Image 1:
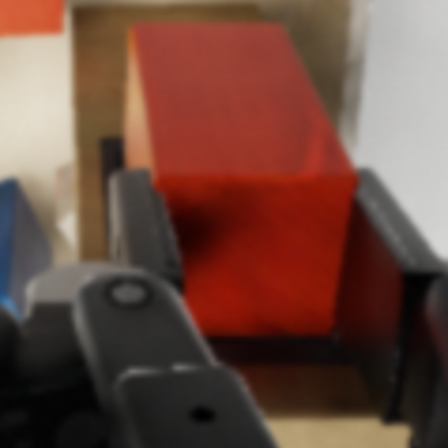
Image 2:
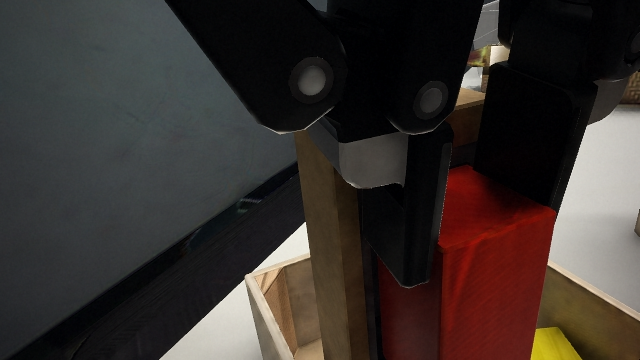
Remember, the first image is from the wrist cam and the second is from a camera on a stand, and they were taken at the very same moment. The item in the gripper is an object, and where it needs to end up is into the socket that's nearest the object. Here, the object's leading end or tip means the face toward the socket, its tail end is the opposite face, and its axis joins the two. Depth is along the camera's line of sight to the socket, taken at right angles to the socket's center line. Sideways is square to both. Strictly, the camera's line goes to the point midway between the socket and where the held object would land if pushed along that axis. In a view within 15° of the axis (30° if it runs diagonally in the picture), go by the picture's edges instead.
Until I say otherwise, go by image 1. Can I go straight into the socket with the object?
Not yet. Shift the object 1.8 mm away from the camera. Then push it straight in.
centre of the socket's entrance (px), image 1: [211, 232]
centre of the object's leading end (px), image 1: [216, 235]
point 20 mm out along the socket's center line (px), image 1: [218, 133]
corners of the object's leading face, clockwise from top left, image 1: [123, 155], [269, 155], [335, 338], [146, 338]
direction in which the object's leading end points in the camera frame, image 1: [0.00, 0.88, 0.48]
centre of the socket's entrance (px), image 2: [420, 268]
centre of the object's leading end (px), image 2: [420, 265]
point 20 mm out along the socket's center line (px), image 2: [467, 312]
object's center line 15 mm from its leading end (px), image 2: [454, 297]
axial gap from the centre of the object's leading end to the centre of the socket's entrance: 0.7 mm
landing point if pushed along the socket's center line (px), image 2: [419, 263]
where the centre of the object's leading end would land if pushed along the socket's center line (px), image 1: [215, 238]
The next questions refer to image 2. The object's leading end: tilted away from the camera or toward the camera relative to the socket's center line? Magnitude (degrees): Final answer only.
0 degrees
